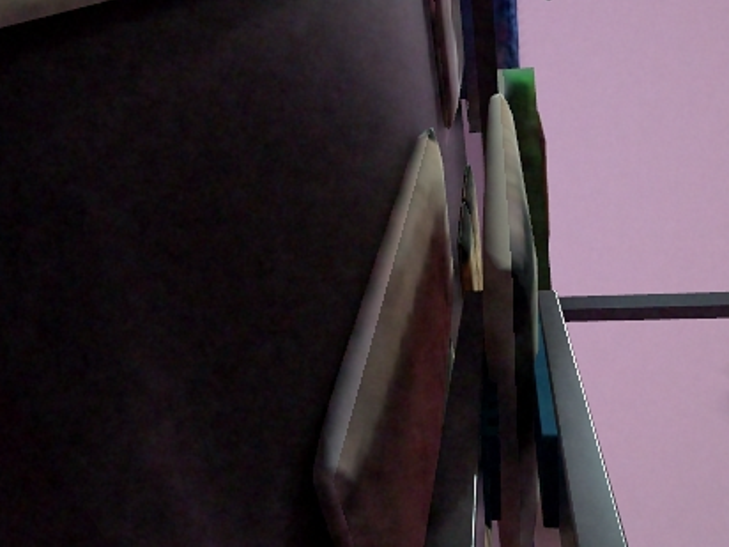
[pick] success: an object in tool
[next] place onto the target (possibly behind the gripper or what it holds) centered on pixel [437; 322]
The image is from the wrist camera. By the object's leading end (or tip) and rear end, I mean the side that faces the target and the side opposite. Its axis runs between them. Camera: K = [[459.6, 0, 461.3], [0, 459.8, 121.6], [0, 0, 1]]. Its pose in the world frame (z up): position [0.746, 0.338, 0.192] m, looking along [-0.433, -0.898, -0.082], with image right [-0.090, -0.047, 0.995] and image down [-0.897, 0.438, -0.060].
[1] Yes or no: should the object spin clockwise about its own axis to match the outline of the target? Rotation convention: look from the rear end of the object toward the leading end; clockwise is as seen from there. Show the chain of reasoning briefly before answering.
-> Across its leading end, its midline runs from (483,136) to (493,338)
Matched to the target, that would run from (483,141) to (493,329)
So it's rolled about 6° clockwise
So: no
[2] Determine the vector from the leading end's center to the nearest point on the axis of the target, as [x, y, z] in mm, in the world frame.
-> [-27.1, 14.2, 0.0]
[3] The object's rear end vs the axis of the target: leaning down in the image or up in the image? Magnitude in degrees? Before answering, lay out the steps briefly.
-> Leading end at (489,244)
10 mm back along its center line: (514,244)
If it were straight, that would be at (514,243)
The difference has a component of 0.5 px down in the image
At about 2.57 px/mm, that's 0.5 / 2.57 = 0.2 mm
Its rear end leans asin(0.2 / 10) = 1° that way, so its leading end points up in the image
So: down, 1 degree
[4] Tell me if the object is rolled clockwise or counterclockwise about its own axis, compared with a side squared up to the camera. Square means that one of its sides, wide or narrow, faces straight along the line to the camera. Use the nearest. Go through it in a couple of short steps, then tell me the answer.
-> Across its leading end, its midline runs from (483,136) to (493,338)
Square to the camera, that would run from (485,133) to (493,371)
So it's rolled about 32° counterclockwise
So: counterclockwise
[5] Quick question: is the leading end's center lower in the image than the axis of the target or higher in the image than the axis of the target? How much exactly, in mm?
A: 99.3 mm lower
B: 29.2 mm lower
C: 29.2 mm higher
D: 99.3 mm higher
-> C
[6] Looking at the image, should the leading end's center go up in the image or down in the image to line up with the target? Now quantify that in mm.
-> down, 29.2 mm
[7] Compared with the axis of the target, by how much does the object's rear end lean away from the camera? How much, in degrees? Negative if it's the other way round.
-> 1
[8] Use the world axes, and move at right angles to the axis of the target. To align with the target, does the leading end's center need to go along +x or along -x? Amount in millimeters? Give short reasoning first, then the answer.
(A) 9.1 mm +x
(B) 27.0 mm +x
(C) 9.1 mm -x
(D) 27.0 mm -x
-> Move down in the image ≈ 29.2 mm, along [-0.70, 0.71, 0.00]
Move farther from the camera ≈ 9.2 mm, along [-0.71, -0.70, 0.00]
x: 29.2 × -0.7 + 9.2 × -0.71 = -27.0 mm
So: D
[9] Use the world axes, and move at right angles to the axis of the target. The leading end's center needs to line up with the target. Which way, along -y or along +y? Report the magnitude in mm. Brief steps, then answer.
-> Move down in the image ≈ 29.2 mm, along [-0.70, 0.71, 0.00]
Move farther from the camera ≈ 9.2 mm, along [-0.71, -0.70, 0.00]
y: 29.2 × 0.71 + 9.2 × -0.7 = 14.3 mm
So: +y, 14.3 mm
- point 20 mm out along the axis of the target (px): (486,321)
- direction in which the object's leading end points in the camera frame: [-1.00, 0.04, 0.08]
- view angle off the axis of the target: 82 degrees
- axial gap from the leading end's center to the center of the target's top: 22.8 mm
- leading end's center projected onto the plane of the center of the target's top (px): (433,246)
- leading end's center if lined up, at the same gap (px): (493,321)
